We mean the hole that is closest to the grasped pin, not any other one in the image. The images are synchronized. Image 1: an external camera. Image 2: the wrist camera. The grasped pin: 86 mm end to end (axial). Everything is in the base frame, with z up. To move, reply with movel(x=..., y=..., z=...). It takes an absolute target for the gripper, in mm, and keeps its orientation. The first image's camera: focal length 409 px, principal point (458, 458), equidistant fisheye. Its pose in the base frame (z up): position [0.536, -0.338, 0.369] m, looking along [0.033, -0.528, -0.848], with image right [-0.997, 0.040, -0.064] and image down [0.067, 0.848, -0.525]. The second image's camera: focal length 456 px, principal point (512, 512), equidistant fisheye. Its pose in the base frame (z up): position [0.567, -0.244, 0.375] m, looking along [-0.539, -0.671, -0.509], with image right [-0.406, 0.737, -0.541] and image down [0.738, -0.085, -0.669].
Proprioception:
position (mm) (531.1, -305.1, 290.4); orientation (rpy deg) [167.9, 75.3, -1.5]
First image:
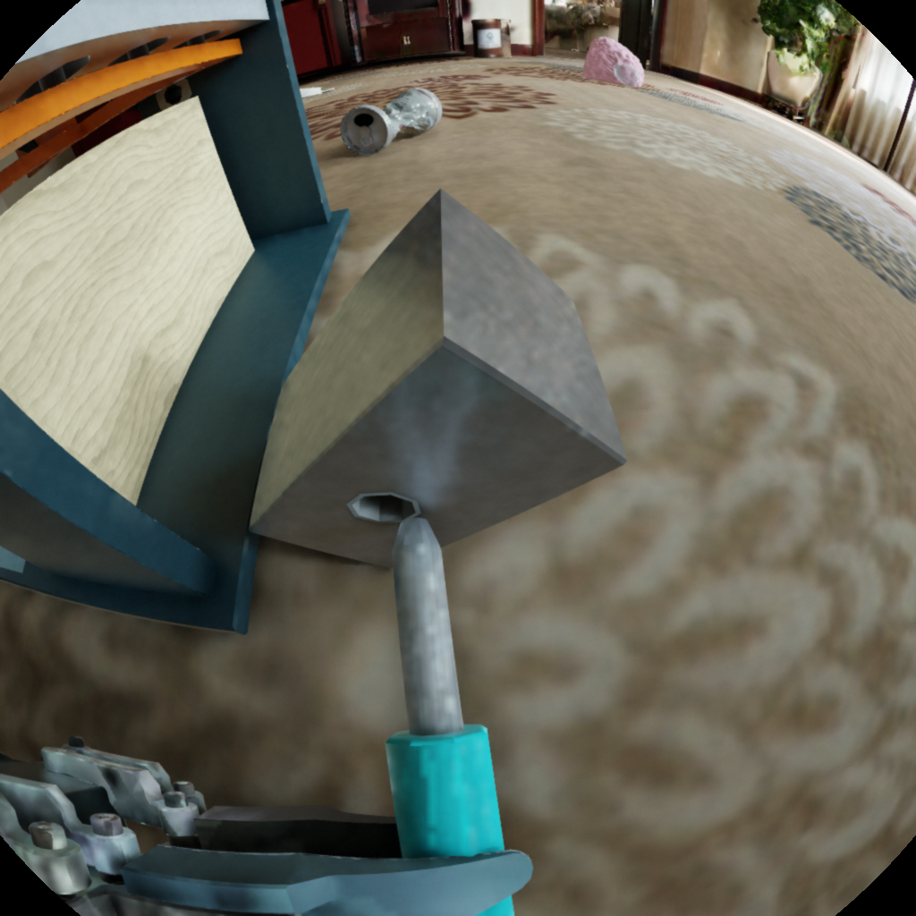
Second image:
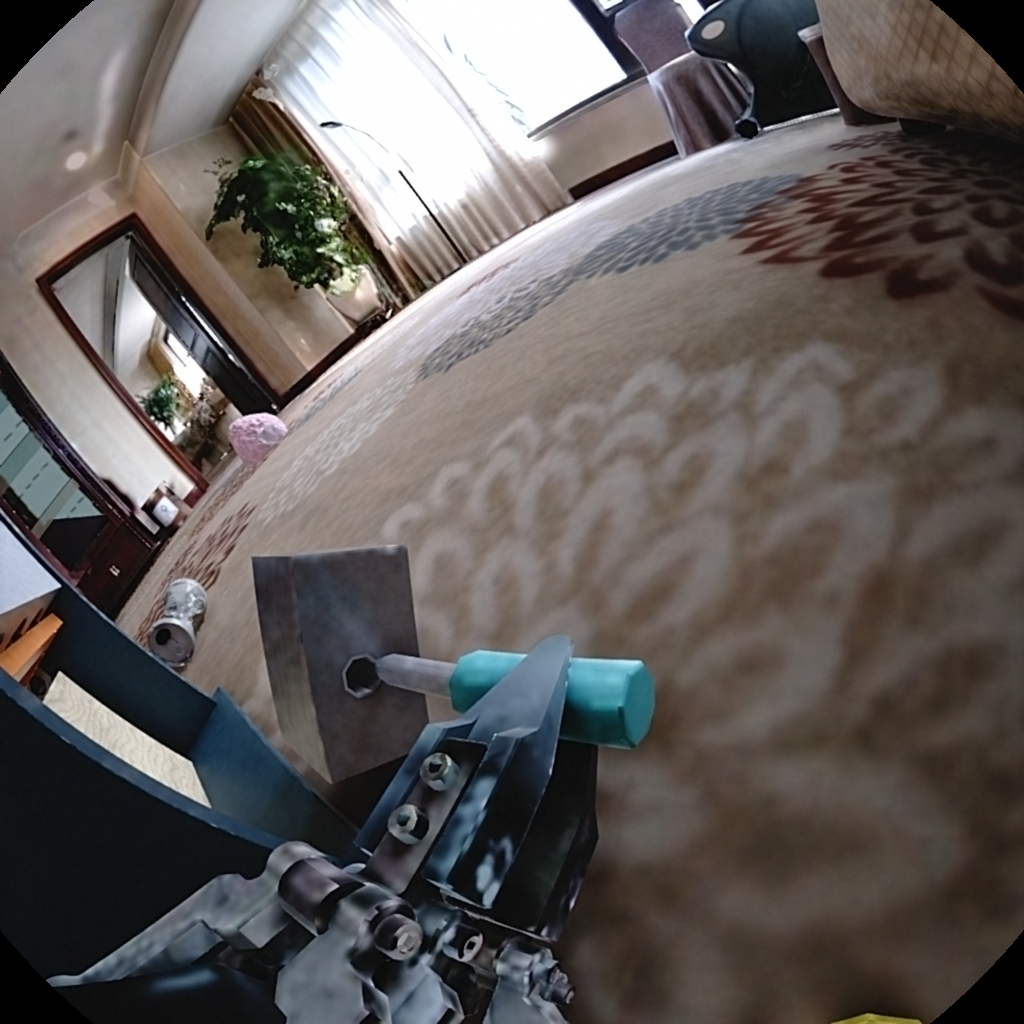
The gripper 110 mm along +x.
movel(x=641.1, y=-305.1, z=290.4)

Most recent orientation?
[167.9, 75.3, -1.5]
